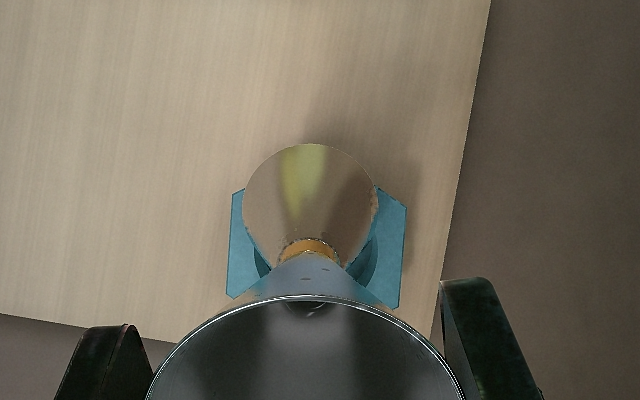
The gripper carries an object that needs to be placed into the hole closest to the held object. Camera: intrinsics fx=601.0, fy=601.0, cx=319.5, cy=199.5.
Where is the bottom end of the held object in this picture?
(310, 210)

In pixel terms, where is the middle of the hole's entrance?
(315, 251)

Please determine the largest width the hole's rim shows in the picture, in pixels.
124

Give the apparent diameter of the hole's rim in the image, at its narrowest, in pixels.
122

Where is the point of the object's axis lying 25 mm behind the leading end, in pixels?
(309, 236)

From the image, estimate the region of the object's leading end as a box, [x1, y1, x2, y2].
[242, 143, 378, 274]

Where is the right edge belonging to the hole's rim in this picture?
(377, 251)

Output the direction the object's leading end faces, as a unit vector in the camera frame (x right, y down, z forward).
[-0.01, -0.27, 0.96]

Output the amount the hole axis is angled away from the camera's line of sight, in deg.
8

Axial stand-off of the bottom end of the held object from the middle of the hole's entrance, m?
Hard to tell when looking along the axis: roughly 0.0070 to 0.0300 m. A side view would settle it.

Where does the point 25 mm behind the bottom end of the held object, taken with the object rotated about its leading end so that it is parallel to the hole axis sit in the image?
(307, 217)

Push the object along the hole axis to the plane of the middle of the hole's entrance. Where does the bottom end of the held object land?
(312, 206)

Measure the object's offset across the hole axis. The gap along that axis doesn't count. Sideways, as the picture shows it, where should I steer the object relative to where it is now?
Further right

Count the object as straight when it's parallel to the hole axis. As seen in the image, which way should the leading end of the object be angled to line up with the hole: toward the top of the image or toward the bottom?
bottom

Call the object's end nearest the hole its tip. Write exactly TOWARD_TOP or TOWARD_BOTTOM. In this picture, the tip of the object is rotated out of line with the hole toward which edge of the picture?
TOWARD_TOP

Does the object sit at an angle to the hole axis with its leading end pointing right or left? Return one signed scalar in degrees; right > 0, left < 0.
-1

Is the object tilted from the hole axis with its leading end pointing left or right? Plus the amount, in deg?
1 degree left

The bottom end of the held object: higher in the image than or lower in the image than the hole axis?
Higher

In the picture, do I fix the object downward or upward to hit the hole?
Fix it downward in the picture.
